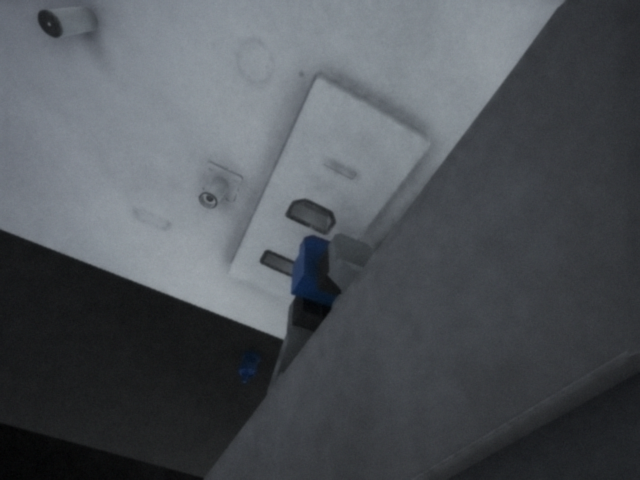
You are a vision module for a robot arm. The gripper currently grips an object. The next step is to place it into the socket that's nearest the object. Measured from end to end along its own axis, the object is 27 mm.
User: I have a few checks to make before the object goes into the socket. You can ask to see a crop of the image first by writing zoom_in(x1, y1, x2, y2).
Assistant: zoom_in(230, 160, 380, 310)
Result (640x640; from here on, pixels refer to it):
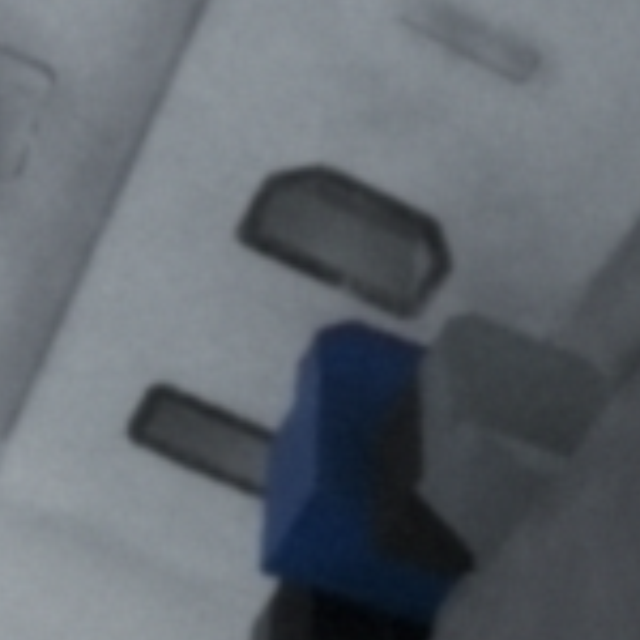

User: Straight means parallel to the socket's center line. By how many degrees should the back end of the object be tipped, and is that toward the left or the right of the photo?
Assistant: 7°, toward the left.

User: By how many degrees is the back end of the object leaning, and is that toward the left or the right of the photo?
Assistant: 7°, toward the right.

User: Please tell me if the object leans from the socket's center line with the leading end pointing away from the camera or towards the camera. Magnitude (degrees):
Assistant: towards, 1°

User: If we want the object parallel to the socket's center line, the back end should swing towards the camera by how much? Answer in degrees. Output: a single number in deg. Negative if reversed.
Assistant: 1

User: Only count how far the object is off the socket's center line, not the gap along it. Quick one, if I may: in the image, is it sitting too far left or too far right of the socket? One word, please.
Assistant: right

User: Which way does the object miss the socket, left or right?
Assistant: right

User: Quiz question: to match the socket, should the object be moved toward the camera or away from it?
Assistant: Toward it

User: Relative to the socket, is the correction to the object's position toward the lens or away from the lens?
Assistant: Toward the lens

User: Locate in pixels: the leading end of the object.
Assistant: [392, 366]

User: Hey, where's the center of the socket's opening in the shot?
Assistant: [352, 239]

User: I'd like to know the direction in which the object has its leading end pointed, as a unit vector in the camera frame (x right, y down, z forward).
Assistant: [-0.01, -0.65, 0.76]

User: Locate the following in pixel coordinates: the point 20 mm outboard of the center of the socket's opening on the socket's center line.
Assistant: [325, 351]

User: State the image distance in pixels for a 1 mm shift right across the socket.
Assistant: 9.0

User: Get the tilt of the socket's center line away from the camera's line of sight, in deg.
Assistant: 35°

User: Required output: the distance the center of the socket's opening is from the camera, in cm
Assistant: 15.4 cm

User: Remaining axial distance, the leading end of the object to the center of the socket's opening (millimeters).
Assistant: 16.6 mm

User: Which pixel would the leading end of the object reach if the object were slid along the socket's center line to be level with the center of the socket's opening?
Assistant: [408, 273]
